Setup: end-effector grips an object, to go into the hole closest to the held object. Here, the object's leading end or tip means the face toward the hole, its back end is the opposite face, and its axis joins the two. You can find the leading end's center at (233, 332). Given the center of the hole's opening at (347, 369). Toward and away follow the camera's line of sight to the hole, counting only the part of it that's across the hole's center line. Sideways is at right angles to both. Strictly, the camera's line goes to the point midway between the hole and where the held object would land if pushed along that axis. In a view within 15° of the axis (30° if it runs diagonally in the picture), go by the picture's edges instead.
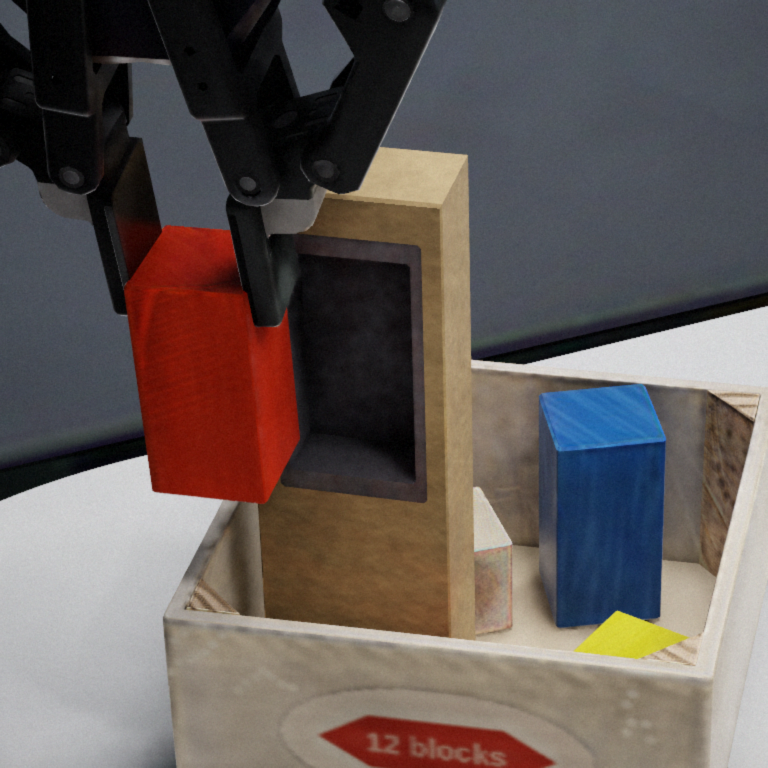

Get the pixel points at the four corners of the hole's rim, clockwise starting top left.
(277, 251), (409, 264), (415, 484), (289, 469)
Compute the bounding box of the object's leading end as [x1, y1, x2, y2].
[163, 223, 301, 438]
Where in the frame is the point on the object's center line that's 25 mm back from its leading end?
(200, 389)
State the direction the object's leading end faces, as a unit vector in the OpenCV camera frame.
[0.26, -0.54, 0.80]
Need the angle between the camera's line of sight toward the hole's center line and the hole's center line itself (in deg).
34 degrees
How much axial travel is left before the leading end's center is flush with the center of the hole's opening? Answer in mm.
2.8 mm
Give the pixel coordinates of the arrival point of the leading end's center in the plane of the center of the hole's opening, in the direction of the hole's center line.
(237, 326)
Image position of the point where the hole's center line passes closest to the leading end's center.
(344, 375)
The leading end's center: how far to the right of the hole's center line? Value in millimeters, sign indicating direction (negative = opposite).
-27.7
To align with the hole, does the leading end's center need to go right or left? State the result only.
Right
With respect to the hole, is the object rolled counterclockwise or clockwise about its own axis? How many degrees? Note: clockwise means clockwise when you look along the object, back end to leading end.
Counterclockwise, 2 degrees
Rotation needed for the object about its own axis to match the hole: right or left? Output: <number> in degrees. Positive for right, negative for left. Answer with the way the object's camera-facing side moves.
2
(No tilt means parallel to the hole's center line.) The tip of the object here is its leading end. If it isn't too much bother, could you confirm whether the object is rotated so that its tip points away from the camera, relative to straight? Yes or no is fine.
No
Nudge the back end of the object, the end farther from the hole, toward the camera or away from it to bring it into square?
Toward the camera
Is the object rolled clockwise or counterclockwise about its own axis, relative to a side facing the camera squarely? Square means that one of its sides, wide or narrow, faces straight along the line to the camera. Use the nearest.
Counterclockwise
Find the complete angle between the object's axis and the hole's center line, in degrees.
3 degrees
